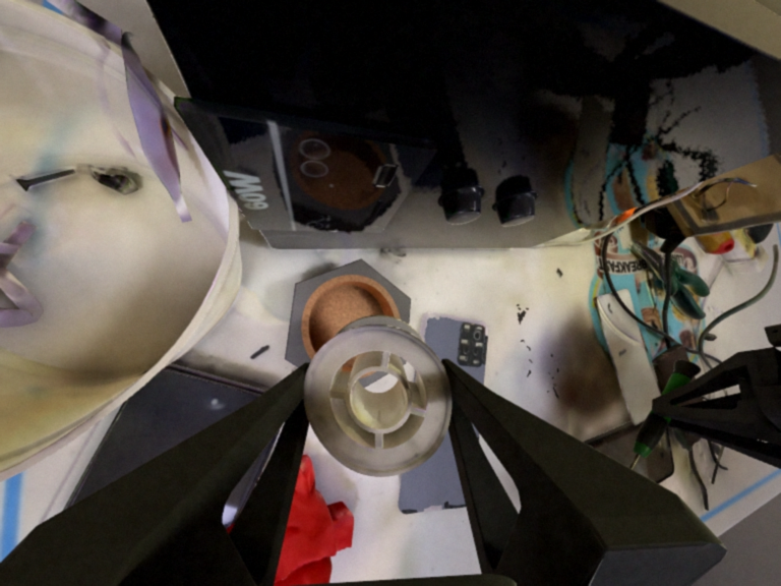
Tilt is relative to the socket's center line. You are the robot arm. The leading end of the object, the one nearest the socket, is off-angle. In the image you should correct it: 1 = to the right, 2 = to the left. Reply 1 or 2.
2
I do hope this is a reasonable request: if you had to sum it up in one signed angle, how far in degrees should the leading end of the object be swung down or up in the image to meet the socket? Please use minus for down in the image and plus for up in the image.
-5°
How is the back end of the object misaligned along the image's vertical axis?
Tilted down
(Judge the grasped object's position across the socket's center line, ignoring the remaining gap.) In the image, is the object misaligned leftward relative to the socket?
No
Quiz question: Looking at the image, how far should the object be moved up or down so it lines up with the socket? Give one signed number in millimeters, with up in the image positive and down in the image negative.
+22.4 mm
